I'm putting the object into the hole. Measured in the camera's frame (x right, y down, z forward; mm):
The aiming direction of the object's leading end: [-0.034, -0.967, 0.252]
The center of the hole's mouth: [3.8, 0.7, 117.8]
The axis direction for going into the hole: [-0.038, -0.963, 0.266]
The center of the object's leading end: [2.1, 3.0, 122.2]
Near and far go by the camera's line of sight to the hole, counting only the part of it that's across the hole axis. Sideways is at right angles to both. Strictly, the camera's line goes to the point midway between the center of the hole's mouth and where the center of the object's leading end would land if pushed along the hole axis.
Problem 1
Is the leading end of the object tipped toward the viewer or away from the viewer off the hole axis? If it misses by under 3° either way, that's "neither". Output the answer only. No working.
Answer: neither

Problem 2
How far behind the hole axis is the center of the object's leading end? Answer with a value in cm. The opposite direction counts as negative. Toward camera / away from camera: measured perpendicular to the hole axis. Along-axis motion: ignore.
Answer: 0.48

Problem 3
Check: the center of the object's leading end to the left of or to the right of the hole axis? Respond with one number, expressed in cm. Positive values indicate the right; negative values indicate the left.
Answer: -0.19
